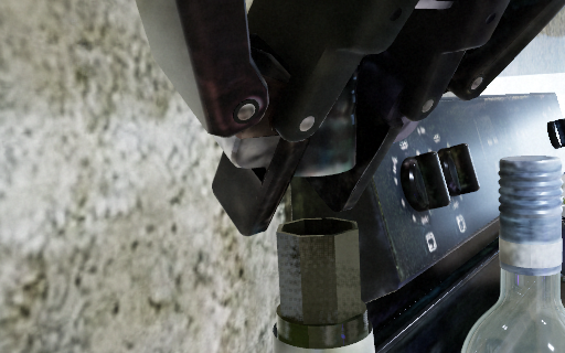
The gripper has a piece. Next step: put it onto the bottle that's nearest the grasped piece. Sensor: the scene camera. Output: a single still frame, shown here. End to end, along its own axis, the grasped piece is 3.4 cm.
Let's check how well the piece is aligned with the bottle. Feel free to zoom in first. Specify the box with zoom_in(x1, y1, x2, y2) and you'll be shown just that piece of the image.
zoom_in(210, 70, 400, 260)
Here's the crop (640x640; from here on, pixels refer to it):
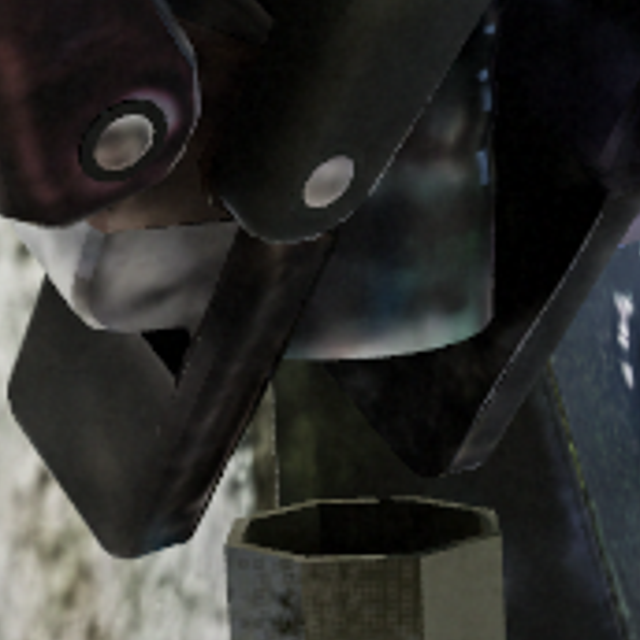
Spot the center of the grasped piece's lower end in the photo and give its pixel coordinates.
(311, 310)
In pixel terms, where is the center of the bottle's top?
(362, 526)
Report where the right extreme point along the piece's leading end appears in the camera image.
(491, 311)
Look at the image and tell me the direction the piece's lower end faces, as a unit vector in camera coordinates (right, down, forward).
[0.00, 0.96, 0.28]
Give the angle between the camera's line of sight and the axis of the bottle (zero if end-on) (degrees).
77°
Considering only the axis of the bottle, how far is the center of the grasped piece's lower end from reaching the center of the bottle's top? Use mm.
19.9 mm
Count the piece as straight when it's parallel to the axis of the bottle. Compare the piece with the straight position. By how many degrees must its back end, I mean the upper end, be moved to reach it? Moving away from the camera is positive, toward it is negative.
+9°
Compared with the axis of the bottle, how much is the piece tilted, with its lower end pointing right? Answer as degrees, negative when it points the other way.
-3
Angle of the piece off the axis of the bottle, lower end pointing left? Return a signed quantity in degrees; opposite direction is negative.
+3
